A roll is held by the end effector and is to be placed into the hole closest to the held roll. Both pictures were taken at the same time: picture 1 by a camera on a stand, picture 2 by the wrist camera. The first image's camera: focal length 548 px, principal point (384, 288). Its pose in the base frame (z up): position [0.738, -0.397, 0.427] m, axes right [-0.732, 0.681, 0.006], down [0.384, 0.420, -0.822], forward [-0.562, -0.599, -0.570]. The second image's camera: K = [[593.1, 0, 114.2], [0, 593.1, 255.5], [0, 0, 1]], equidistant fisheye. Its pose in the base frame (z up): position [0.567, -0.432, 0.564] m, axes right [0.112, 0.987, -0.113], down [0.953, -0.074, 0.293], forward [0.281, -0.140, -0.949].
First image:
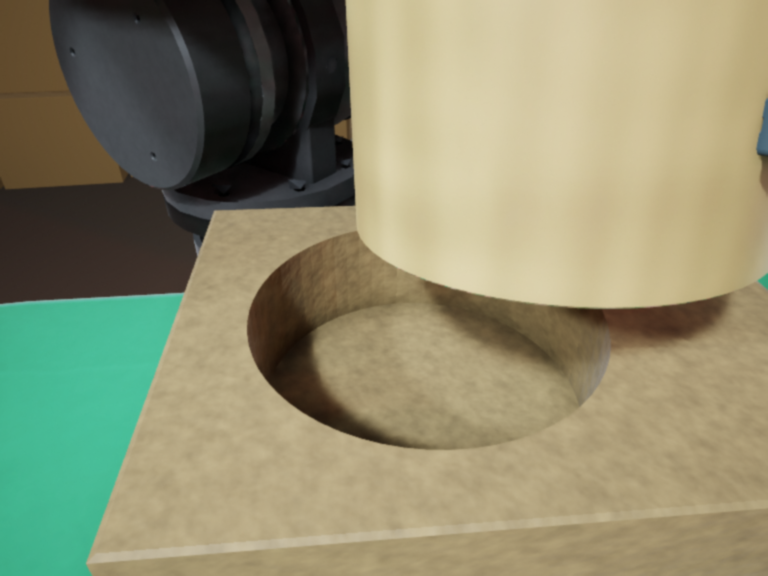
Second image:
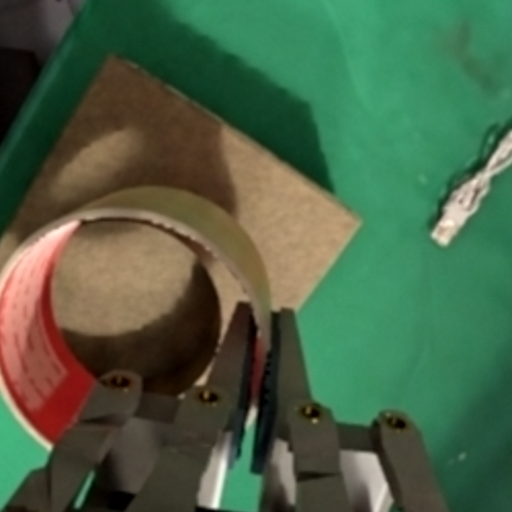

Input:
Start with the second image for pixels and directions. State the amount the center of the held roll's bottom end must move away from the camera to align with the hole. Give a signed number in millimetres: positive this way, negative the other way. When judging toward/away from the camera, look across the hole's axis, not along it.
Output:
21

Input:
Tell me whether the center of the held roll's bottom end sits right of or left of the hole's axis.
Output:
right

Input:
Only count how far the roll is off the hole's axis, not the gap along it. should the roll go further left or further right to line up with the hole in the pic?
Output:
further left

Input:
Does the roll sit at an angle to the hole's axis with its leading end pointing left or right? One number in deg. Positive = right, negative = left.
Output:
9

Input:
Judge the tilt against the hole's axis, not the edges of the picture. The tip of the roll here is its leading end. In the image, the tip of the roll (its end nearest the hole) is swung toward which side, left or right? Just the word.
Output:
right

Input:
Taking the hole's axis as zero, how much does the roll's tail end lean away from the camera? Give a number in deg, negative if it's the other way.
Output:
-2

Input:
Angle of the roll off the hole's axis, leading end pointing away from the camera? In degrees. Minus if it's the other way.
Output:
2

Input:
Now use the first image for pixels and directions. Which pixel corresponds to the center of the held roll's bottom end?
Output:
(547, 219)

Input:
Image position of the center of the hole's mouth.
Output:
(425, 307)

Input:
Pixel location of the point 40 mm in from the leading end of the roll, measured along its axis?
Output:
(571, 7)

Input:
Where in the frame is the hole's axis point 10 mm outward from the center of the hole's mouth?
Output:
(428, 272)

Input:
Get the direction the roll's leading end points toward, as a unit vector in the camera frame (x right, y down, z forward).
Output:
[0.02, 0.90, 0.44]

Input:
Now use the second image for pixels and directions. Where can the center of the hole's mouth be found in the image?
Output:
(117, 323)

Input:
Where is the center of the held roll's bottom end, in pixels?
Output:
(154, 302)

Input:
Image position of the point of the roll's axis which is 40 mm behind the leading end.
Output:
(127, 344)

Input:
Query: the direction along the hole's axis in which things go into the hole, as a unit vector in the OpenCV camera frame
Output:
[0.11, -0.29, 0.95]

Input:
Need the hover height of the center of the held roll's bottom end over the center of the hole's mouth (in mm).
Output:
24 mm

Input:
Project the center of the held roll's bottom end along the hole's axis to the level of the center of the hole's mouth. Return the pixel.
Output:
(157, 279)

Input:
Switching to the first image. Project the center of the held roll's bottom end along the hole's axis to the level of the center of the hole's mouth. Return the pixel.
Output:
(529, 311)
